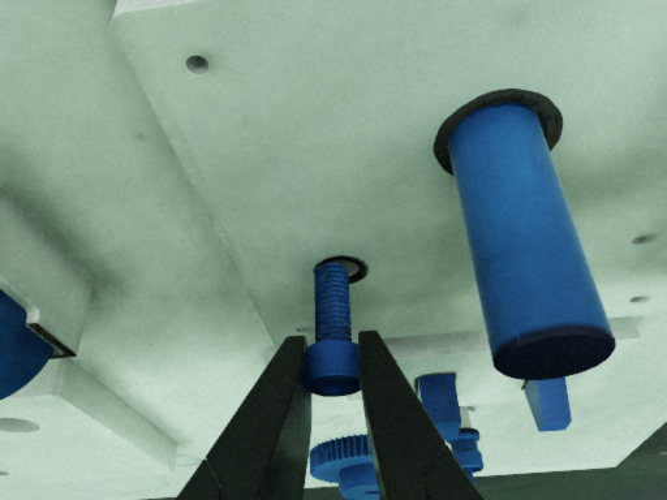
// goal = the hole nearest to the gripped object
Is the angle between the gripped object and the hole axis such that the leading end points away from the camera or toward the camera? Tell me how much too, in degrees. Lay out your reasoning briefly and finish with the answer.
If it were straight, the gripped object would be seen about 58° from end-on
It's seen about 58° from end-on
Its tail end leans 58 - 58 = 0°
=> 0 degrees

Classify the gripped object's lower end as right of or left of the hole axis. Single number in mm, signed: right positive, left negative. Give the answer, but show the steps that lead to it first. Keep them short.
Leading end at (331, 271), hole at (340, 271)
Gap along the axis ≈ 1.2 mm
Pushed straight in, it lands at (331, 267)
Its miss has a component of 9.6 px left
Scale that way ≈ 4.26 px/mm
Offset = 9.6 / 4.26 = 2.3 mm
=> -2.3

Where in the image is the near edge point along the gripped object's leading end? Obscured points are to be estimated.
(330, 262)

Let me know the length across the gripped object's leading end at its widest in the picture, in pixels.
34 px

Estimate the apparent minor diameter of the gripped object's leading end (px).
18 px

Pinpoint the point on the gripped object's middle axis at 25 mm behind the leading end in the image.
(334, 373)

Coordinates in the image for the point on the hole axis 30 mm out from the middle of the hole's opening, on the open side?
(347, 394)

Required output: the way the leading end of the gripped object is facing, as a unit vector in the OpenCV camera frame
[-0.03, -0.82, 0.57]

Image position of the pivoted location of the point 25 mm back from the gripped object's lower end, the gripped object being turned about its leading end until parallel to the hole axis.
(335, 373)
